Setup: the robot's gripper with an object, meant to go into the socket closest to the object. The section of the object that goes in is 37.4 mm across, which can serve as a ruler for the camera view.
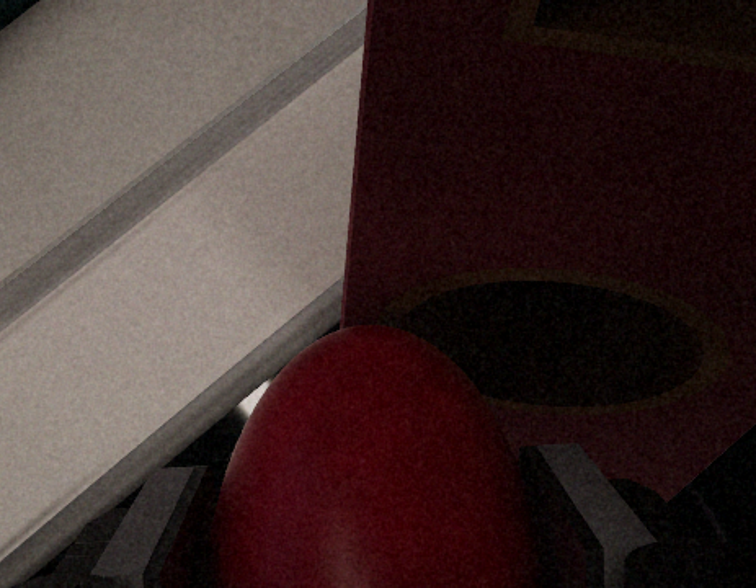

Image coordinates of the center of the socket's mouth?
(546, 350)
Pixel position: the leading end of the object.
(369, 333)
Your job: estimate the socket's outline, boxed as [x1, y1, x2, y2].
[398, 280, 703, 406]
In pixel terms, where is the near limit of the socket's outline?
(565, 282)
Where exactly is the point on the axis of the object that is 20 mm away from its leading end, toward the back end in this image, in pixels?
(371, 482)
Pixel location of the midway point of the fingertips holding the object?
(369, 549)
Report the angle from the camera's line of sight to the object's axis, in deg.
64.8
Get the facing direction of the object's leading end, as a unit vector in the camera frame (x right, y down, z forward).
[0.02, -0.89, 0.46]
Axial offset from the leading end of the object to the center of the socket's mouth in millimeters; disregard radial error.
2.0 mm
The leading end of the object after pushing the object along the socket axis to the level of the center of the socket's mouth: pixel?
(371, 319)
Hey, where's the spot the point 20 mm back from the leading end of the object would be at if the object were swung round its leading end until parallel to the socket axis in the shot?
(347, 481)
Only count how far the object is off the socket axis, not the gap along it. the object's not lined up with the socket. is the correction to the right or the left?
to the right
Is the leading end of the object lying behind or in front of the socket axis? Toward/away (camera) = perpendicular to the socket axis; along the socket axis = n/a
in front
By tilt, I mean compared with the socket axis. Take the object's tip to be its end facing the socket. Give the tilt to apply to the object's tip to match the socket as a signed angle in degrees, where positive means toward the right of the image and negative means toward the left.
+8.5°
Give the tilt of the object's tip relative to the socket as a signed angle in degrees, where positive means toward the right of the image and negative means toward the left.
-8.5°
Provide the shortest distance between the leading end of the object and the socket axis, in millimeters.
23.1
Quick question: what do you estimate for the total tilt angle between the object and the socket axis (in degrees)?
8.5
